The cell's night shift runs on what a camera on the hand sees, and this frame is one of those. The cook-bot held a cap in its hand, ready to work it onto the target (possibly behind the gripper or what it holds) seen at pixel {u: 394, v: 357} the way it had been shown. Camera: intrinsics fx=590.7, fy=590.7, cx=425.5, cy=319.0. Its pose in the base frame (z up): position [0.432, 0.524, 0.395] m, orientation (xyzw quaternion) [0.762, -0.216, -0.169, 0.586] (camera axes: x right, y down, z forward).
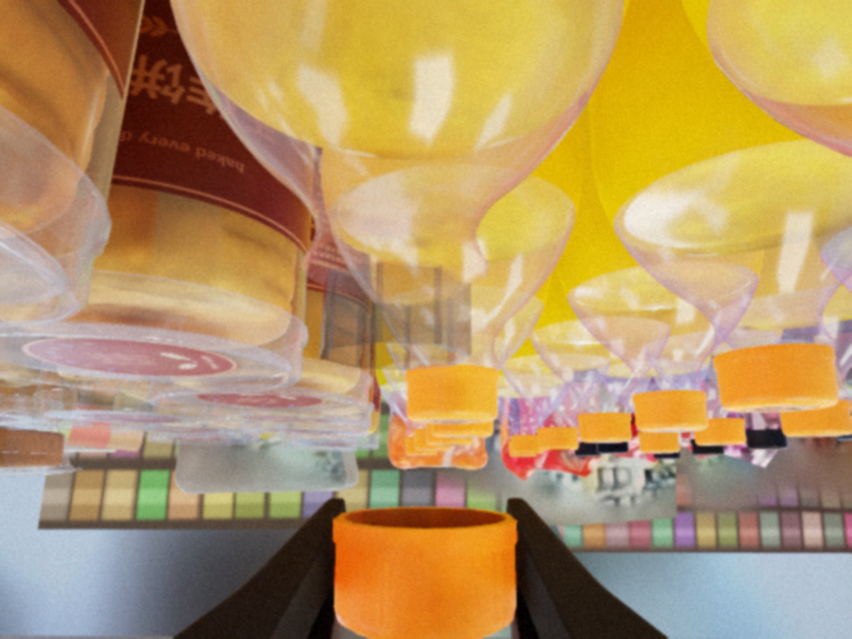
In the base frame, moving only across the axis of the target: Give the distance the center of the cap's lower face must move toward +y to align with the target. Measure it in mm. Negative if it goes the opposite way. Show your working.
Move to the right ≈ -5.6 mm, along [0.84, -0.55, 0.00]
Move further from the camera ≈ -8.3 mm, along [-0.55, -0.84, 0.00]
y: -5.6 × -0.55 + -8.3 × -0.84 = 10.1 mm
Final answer: 10.1

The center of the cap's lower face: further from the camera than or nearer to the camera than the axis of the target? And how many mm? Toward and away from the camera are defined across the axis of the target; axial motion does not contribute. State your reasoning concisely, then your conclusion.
Leading end at (425, 516), target at (394, 357)
Gap along the axis ≈ 26.4 mm
Pushed straight on, it lands at (426, 366)
Its miss has a component of 8.7 px further from the camera
Scale that way ≈ 1.05 px/mm
Offset = 8.7 / 1.05 = 8.3 mm
Final answer: 8.3 mm further

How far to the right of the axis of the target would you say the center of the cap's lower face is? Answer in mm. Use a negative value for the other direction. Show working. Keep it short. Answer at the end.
Leading end at (425, 516), target at (394, 357)
Gap along the axis ≈ 26.4 mm
Pushed straight on, it lands at (426, 366)
Its miss has a component of 31.8 px to the right
Scale that way ≈ 5.65 px/mm
Offset = 31.8 / 5.65 = 5.6 mm
Final answer: 5.6

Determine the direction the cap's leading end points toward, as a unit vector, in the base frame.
[0.03, 0.05, -1.00]

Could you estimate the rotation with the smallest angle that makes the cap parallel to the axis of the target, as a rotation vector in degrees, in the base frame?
[-3, 2, 0]

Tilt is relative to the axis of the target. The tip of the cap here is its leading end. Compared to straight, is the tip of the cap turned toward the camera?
Yes

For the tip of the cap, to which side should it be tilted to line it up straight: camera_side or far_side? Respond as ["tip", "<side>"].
["tip", "far_side"]

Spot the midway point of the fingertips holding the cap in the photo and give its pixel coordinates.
(426, 523)

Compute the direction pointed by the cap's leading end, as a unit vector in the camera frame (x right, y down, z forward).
[0.00, -0.98, 0.20]

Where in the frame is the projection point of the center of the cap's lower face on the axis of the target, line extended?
(391, 520)
